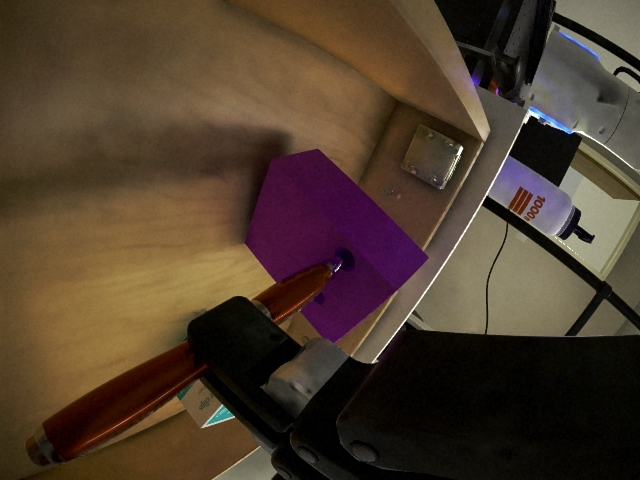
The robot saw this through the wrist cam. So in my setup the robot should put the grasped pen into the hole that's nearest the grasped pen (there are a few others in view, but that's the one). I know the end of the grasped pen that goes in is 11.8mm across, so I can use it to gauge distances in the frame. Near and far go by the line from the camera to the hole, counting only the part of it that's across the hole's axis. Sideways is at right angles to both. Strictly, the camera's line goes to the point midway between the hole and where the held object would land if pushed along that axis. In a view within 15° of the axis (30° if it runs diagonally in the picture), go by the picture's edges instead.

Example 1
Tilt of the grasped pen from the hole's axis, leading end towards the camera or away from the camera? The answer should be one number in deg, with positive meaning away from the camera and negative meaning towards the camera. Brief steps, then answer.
If it were straight, the grasped pen would be seen about 47° from end-on
It's seen about 37° from end-on
Its rear end leans 47 - 37 = 10° towards the camera, so its leading end points away from the camera
Answer: 10
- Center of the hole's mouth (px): [344, 259]
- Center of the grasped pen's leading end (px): [340, 261]
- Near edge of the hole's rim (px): [352, 254]
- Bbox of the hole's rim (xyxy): [334, 247, 355, 271]
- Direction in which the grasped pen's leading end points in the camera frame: [0.55, -0.28, 0.78]
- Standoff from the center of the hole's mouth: 2.1 mm
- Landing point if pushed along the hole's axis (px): [343, 259]
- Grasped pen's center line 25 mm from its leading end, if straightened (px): [302, 285]
